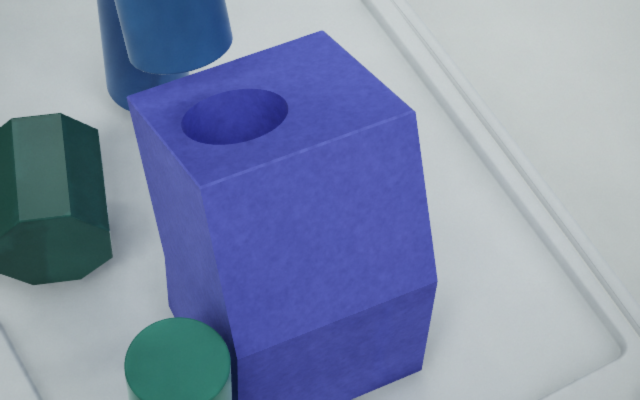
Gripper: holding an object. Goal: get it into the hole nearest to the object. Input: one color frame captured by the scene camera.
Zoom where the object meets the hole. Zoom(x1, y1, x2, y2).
zoom(40, 0, 370, 330)
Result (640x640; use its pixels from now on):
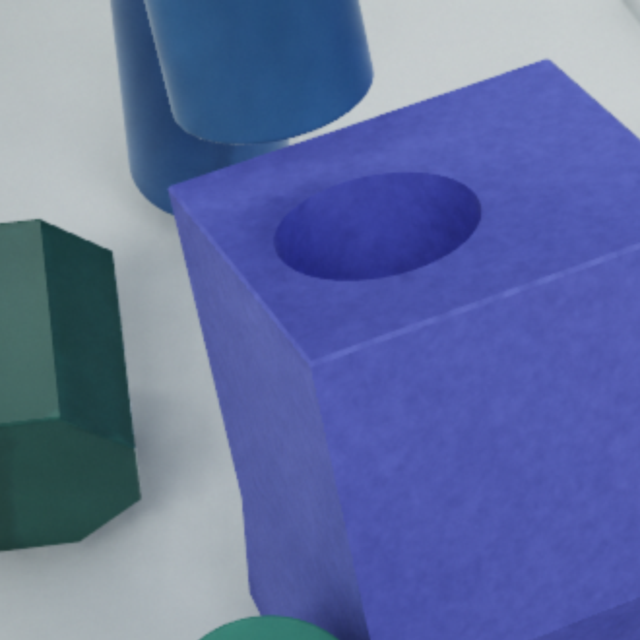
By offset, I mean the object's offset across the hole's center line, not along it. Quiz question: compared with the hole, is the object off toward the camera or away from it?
Away from it
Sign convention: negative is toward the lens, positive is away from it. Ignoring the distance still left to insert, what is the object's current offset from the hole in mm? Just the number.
7
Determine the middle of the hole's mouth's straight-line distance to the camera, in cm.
46.6 cm
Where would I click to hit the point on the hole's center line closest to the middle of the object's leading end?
(353, 101)
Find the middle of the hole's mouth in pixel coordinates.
(377, 225)
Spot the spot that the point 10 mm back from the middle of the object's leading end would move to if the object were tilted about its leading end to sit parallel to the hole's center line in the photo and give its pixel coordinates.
(260, 32)
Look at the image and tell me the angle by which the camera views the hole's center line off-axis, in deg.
61°
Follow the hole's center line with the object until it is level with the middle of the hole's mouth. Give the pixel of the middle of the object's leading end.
(299, 216)
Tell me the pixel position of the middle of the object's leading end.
(273, 94)
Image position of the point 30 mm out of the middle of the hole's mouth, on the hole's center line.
(341, 41)
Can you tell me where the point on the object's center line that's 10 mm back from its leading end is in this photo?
(259, 32)
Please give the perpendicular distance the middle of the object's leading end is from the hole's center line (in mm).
13 mm
